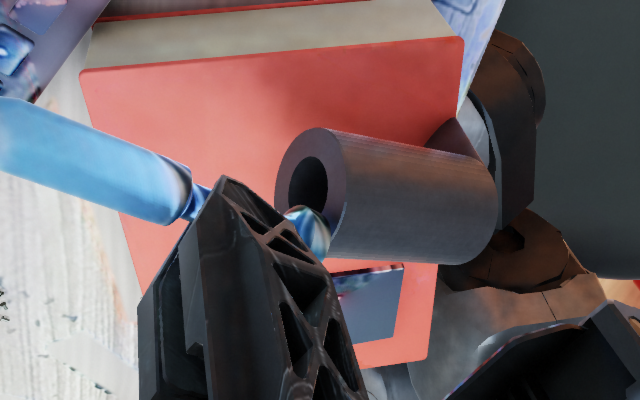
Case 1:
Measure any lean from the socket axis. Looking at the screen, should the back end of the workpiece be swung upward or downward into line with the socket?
downward
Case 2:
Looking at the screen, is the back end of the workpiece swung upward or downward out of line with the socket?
upward
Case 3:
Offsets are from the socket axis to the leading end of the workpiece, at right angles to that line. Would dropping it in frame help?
No
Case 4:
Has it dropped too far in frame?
Yes
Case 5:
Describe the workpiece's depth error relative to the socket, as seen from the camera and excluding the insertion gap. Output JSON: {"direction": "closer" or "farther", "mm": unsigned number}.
{"direction": "closer", "mm": 6.5}
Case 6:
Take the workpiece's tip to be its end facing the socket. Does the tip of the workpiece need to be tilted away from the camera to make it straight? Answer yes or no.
no
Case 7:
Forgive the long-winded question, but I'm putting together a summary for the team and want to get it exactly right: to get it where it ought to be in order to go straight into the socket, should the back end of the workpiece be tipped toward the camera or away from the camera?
Away
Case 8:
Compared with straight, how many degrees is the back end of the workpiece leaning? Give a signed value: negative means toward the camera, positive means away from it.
-2°
